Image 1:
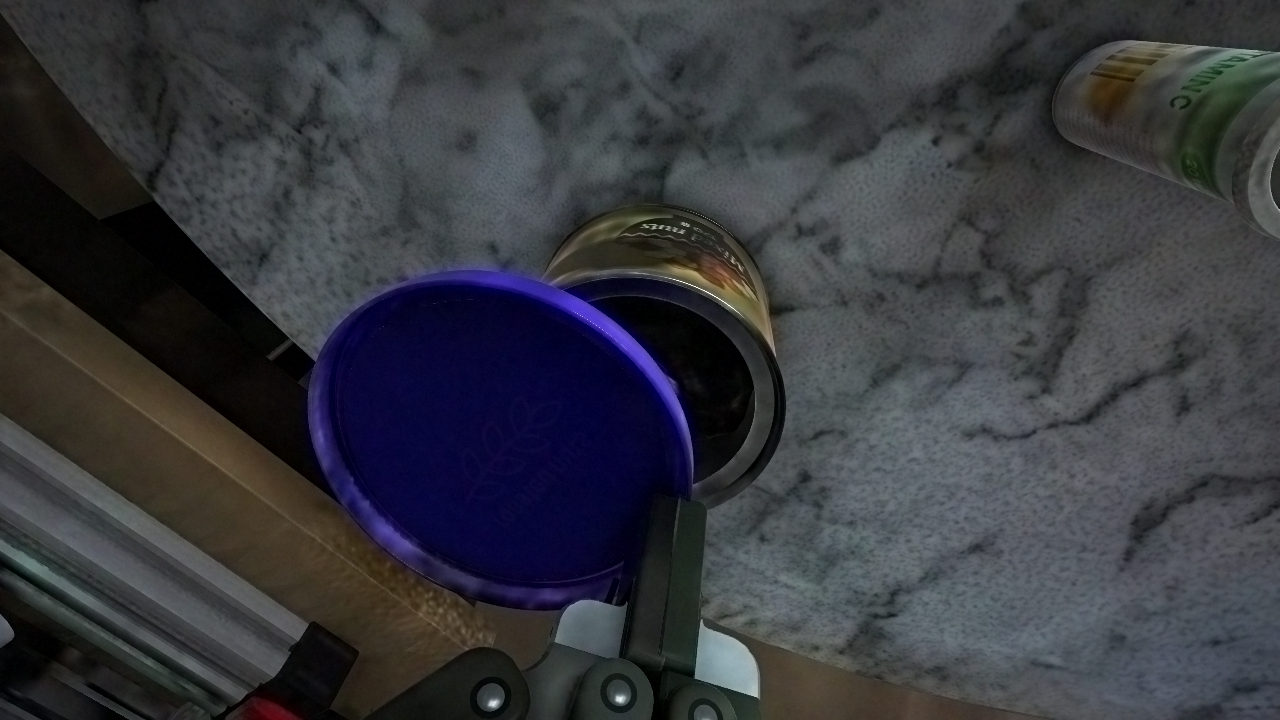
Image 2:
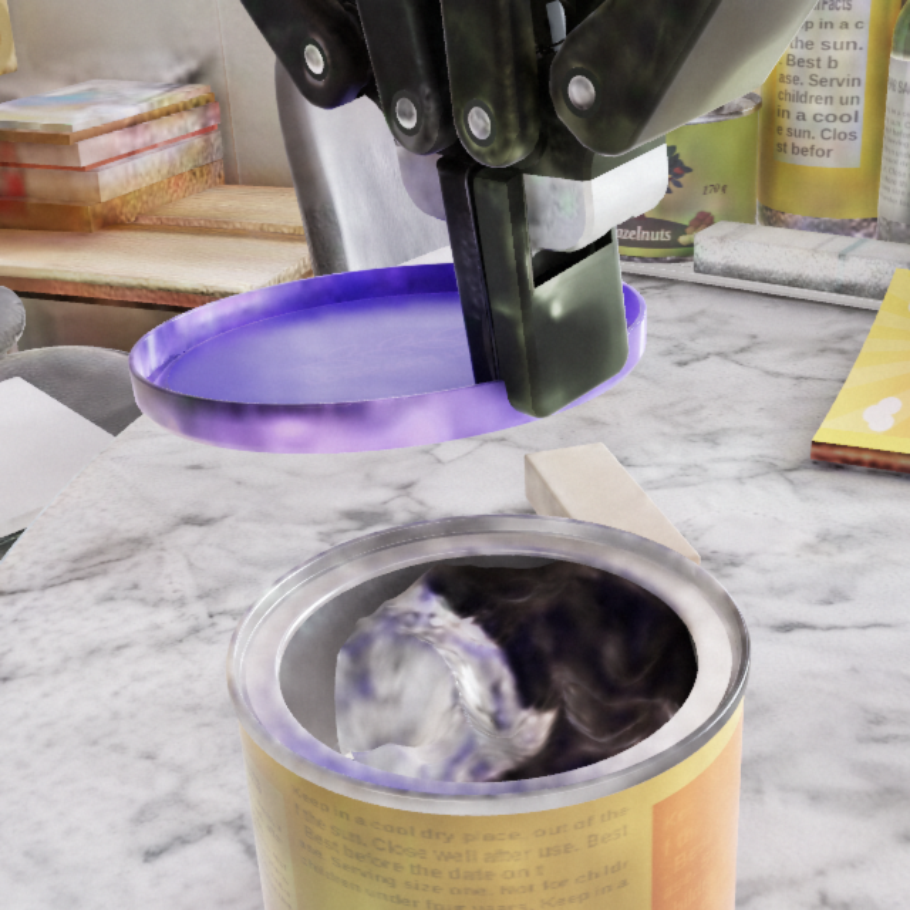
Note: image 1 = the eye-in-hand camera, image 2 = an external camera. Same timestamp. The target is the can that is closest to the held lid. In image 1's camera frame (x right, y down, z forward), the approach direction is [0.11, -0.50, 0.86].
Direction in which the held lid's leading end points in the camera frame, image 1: [0.18, -0.45, 0.87]
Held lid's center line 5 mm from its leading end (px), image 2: (389, 340)
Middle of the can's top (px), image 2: (485, 631)
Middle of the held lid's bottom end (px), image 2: (392, 368)
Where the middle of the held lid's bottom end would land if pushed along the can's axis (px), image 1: (546, 364)
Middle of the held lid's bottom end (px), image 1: (507, 447)
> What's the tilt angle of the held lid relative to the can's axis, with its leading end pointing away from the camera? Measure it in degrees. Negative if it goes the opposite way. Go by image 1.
+1
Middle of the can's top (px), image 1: (633, 412)
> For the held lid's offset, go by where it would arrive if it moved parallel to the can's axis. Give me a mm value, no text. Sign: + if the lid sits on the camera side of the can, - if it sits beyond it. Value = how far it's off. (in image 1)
6.4
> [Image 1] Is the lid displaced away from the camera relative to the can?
No
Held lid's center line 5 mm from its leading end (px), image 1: (499, 460)
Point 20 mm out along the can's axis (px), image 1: (624, 456)
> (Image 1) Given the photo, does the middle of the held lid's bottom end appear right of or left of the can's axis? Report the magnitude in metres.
Left, 0.0277 m
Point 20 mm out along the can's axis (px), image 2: (480, 523)
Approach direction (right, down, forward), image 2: [0.05, 0.91, 0.41]
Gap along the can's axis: 0.0376 m
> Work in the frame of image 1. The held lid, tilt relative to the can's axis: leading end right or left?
Right
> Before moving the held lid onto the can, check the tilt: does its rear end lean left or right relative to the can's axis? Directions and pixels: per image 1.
Left
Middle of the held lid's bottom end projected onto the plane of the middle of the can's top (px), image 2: (407, 561)
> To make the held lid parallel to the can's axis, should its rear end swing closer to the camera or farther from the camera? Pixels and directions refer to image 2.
Closer
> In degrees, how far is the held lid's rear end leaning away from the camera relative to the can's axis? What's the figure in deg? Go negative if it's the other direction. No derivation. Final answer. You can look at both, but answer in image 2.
+5
